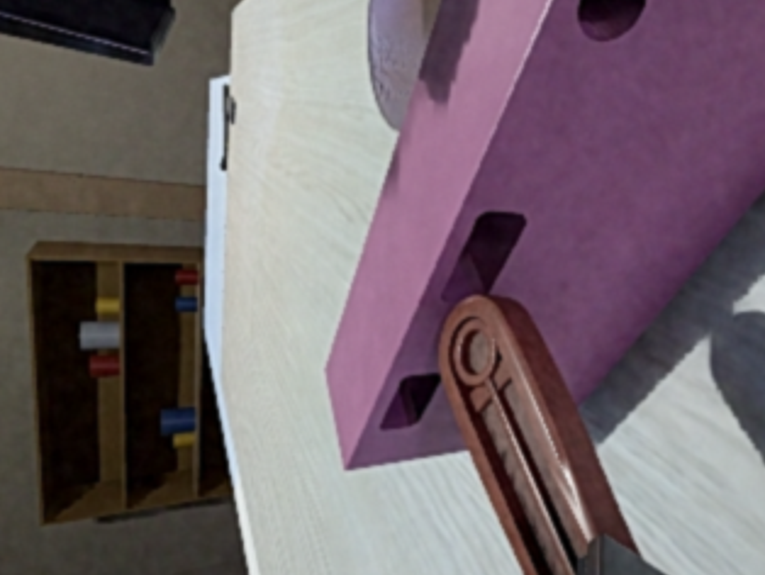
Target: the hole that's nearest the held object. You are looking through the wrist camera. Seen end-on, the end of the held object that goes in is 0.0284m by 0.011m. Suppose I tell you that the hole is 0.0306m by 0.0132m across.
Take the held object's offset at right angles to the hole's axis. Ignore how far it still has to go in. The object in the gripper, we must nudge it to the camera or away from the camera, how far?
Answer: To the camera, 12 mm.
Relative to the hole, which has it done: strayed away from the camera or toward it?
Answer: away
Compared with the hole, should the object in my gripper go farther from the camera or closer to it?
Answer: It should go closer to the camera.
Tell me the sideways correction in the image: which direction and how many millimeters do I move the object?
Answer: Right, 8 mm
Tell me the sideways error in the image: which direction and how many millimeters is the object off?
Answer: Left, 8 mm
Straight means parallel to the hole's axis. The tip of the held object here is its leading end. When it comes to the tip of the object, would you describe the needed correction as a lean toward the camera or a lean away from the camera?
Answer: Away
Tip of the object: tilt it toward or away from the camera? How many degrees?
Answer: Away, 2°
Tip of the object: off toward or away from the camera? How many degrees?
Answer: Toward, 2°
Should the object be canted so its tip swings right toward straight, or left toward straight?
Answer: Right
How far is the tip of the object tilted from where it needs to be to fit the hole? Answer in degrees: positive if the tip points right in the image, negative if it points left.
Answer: -2°
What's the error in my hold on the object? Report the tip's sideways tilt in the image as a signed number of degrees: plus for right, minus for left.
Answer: -2°
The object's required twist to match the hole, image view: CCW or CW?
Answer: CCW
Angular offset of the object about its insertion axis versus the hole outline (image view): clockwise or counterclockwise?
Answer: clockwise
